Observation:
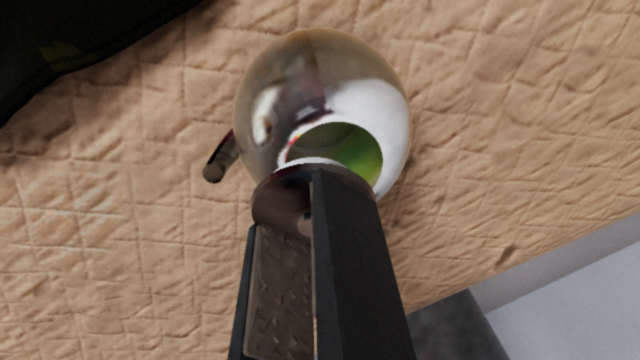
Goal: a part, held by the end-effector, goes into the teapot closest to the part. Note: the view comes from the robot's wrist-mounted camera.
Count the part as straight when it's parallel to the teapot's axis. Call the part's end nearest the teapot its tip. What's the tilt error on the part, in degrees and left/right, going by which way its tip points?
7° right
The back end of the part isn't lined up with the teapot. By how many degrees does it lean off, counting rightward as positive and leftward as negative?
-7°
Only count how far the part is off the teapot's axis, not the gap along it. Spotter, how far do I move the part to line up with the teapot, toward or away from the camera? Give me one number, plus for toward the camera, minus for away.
+2.8 mm
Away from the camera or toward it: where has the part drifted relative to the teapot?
Away from it
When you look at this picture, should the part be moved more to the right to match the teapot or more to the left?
right
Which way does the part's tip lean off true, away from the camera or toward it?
Toward
